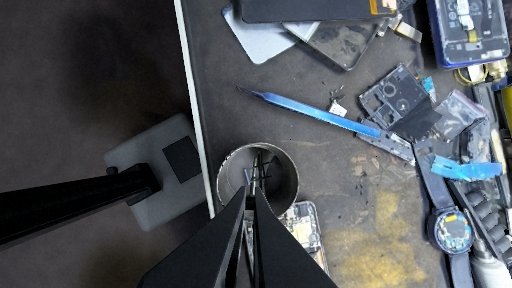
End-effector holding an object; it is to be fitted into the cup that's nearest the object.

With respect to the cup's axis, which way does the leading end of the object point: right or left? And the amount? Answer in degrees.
Hard to tell from this view: somewhere between 26 degrees left and 8 degrees right. I'd look again from closer, or from another side.

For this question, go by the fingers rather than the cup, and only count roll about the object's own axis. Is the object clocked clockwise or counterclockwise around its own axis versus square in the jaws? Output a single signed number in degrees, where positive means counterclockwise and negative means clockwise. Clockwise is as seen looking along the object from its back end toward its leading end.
-1

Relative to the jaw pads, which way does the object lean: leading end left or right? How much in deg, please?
Can't tell exactly from this view: probably between 12 degrees left and 21 degrees right. I'd look again from closer, or from another side.

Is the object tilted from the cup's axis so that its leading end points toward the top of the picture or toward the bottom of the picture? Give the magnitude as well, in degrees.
Hard to tell from this view: somewhere between 24 degrees up and 10 degrees down. A closer look or another angle would help.

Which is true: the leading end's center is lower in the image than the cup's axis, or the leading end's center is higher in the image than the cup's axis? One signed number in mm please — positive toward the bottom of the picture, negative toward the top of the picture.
12

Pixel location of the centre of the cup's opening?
[258, 183]

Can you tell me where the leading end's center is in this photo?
[249, 200]

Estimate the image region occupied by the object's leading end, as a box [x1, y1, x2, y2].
[244, 194, 255, 207]

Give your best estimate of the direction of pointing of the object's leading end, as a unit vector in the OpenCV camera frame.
[-0.05, 0.02, 1.00]

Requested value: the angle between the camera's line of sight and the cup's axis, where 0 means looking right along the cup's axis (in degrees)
10 degrees

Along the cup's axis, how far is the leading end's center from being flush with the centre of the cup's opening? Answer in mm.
Unclear when looking along the axis: about 0 to 8 mm. A side view would settle it.

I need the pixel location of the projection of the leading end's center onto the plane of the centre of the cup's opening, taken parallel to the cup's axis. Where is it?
[249, 200]
